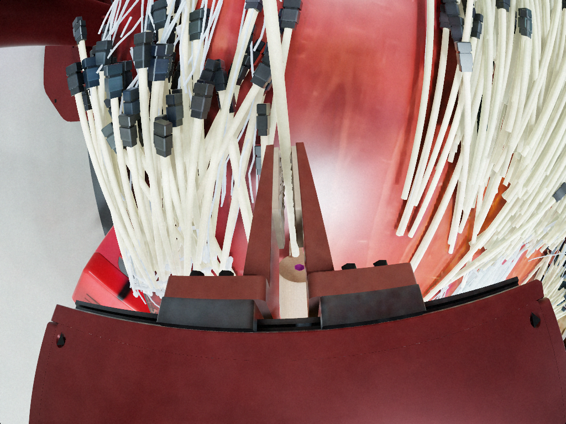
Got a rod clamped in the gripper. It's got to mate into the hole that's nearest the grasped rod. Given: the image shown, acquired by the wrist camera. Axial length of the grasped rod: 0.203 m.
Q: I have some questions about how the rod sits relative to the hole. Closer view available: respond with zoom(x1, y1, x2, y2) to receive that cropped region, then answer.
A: zoom(240, 210, 340, 310)
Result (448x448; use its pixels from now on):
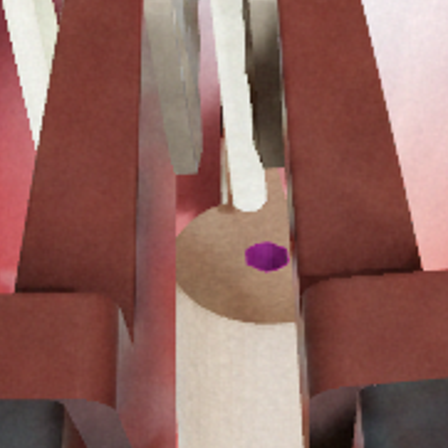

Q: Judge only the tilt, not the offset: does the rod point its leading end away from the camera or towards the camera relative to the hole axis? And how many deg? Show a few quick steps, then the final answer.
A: If it were straight, the rod would be seen about 51° from end-on
It's seen about 37° from end-on
Its rear end leans 51 - 37 = 14° towards the camera, so its leading end points away from the camera
=> away, 14 degrees

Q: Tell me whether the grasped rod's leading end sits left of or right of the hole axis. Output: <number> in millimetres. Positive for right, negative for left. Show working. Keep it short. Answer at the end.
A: Leading end at [249, 198], hole at [267, 256]
Gap along the axis ≈ 8.6 mm
Pushed straight in, it lands at [249, 242]
Its miss has a component of 18.3 px left
Scale that way ≈ 6.65 px/mm
Offset = 18.3 / 6.65 = 2.8 mm
=> -2.8

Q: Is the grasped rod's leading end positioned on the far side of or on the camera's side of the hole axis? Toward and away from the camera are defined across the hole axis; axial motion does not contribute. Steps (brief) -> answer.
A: Leading end at [249, 198], hole at [267, 256]
Gap along the axis ≈ 8.6 mm
Pushed straight in, it lands at [249, 242]
Its miss has a component of 14.5 px away from the camera
Scale that way ≈ 4.32 px/mm
Offset = 14.5 / 4.32 = 3.4 mm
=> far side

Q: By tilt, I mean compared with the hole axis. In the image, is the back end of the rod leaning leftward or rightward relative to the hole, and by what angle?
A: Leftward, 3°

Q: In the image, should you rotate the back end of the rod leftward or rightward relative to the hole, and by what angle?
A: Rightward, 3°

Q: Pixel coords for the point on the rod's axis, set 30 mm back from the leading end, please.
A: [236, 56]

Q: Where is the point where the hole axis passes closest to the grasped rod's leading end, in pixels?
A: [268, 212]

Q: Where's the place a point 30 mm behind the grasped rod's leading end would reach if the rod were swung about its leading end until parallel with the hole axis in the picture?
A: [250, 21]

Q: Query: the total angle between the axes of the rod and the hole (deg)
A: 15 degrees
